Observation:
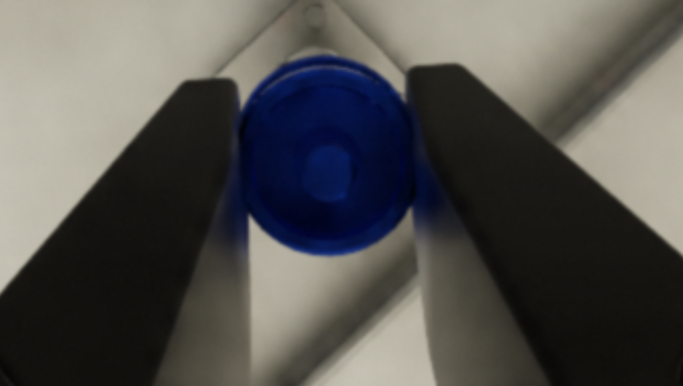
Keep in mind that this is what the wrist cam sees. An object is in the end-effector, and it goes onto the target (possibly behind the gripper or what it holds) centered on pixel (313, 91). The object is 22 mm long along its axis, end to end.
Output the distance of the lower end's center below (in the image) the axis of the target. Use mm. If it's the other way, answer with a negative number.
+5.1

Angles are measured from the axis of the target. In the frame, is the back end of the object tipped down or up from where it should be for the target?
down

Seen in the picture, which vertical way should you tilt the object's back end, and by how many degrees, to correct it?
Up, 6°

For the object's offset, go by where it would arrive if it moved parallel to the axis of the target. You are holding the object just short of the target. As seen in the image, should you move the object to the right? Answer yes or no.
No

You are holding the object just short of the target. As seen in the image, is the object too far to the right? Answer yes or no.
Yes

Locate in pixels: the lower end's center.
[324, 143]

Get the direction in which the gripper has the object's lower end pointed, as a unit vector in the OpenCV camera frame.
[0.06, 0.01, 1.00]

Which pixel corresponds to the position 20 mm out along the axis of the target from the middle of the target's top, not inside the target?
[314, 76]

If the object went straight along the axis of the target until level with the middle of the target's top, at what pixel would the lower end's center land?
[322, 146]
